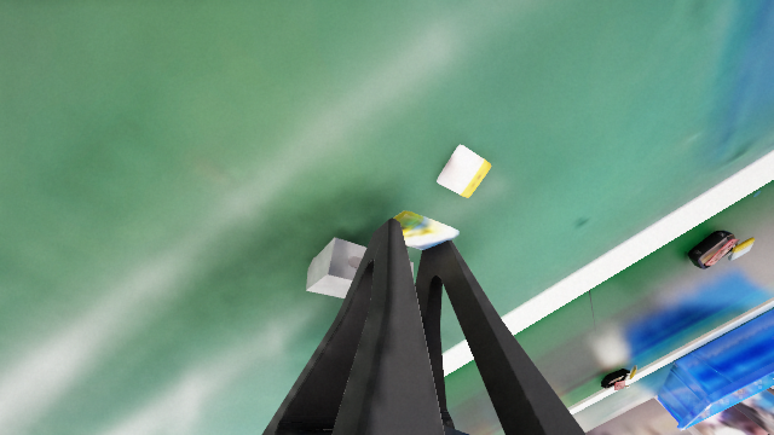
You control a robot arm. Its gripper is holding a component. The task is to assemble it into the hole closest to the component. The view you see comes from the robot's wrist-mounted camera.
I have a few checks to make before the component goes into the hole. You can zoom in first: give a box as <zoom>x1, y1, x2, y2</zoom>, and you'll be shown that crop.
<zoom>330, 170, 460, 300</zoom>
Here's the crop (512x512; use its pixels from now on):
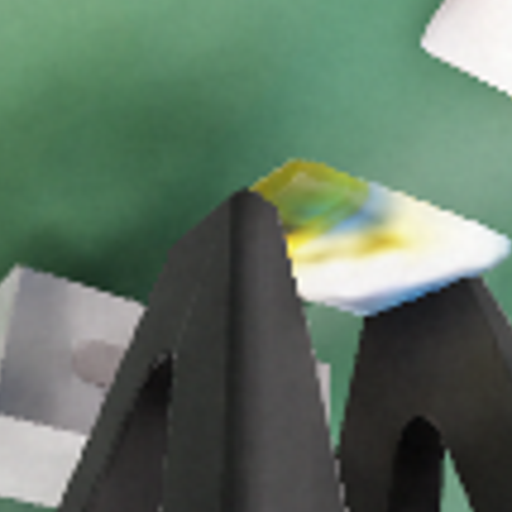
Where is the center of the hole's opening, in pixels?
(171, 383)
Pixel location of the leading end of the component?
(278, 278)
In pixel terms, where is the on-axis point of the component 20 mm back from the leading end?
(399, 214)
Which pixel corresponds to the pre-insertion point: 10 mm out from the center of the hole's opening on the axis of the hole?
(215, 358)
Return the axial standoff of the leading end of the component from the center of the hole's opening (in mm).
20.5 mm
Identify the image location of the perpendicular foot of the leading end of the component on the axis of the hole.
(268, 328)
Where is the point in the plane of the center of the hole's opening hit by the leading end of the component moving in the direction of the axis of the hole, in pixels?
(182, 339)
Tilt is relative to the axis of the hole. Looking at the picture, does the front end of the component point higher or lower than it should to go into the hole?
higher
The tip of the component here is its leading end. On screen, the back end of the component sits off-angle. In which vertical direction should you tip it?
Up
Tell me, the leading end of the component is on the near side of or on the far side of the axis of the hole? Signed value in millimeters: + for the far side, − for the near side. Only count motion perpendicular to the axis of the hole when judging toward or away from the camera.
+4.6
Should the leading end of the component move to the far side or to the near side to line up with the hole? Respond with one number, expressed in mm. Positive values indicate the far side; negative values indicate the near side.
-4.6
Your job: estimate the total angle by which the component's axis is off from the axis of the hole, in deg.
6 deg
